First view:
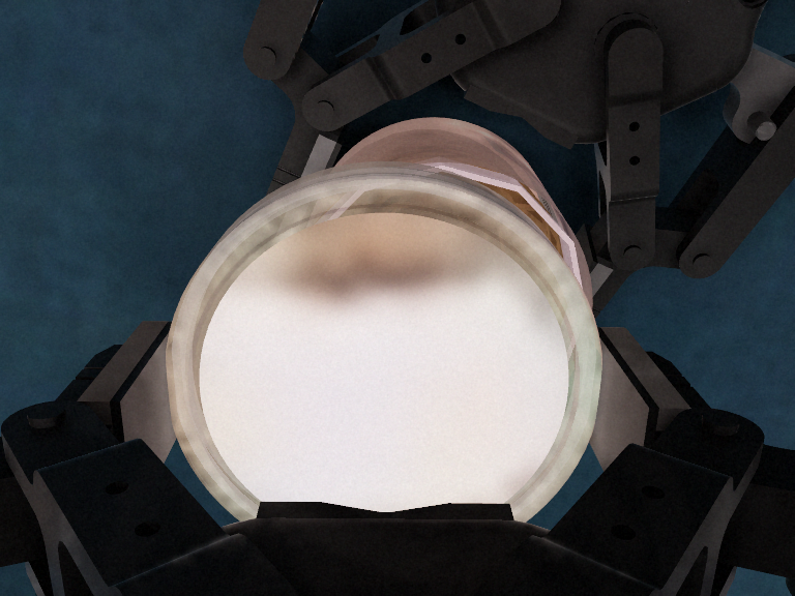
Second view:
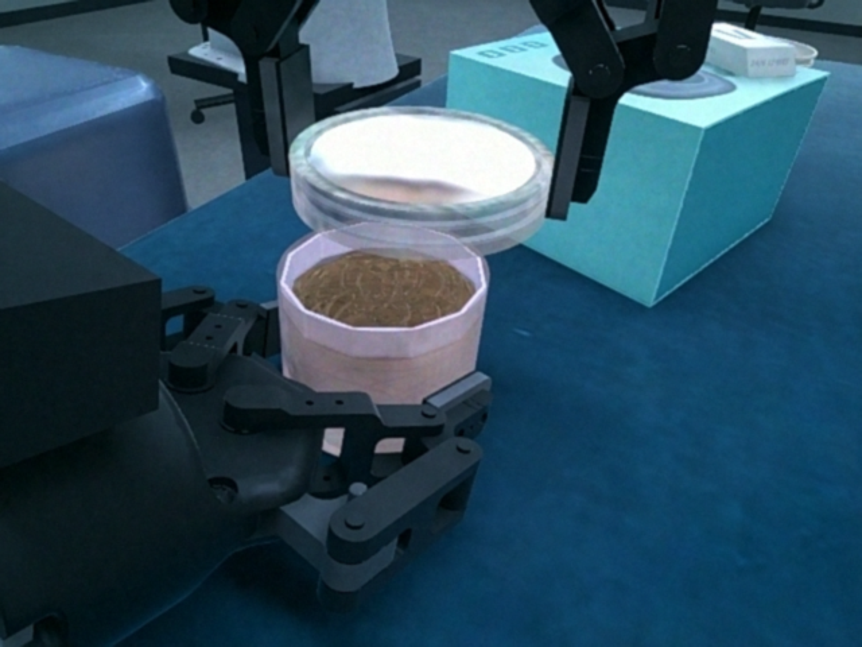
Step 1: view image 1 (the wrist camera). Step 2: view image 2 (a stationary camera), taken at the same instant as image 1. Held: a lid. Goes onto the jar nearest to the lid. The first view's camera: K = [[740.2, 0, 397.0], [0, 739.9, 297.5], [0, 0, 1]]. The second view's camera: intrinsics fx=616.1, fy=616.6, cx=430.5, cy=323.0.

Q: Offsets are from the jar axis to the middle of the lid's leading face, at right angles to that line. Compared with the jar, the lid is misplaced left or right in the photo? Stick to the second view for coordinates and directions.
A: Right
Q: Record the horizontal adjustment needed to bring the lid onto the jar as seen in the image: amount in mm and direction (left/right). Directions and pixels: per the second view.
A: 11.3 mm left
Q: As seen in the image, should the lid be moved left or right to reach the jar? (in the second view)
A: Left
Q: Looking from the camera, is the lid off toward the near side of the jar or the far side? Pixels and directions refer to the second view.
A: Near side
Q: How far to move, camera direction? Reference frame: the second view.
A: 7.0 mm away from the camera.
